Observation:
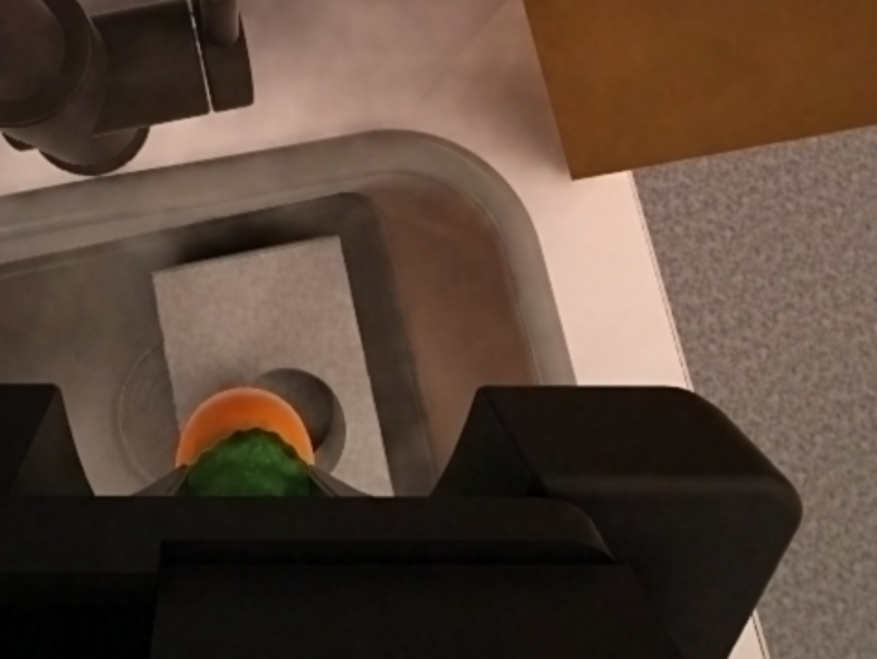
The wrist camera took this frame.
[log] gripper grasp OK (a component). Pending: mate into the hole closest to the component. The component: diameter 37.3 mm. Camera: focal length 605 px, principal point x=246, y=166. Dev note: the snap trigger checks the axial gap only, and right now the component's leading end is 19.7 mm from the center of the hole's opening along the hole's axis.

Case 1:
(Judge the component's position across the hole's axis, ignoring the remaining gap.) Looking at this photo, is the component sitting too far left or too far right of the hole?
It's sitting too far left.
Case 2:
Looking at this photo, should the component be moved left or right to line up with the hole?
It should be moved right.
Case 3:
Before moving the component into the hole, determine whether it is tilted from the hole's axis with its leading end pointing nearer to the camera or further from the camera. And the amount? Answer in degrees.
Further, 3.2°
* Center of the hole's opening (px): x=286, y=430
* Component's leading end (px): x=245, y=453
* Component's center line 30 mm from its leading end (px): x=244, y=489
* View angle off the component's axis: 15.1°
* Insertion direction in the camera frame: [-0.01, 0.12, 0.99]
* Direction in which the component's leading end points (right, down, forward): [0.00, 0.18, 0.98]
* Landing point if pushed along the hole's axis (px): x=244, y=431
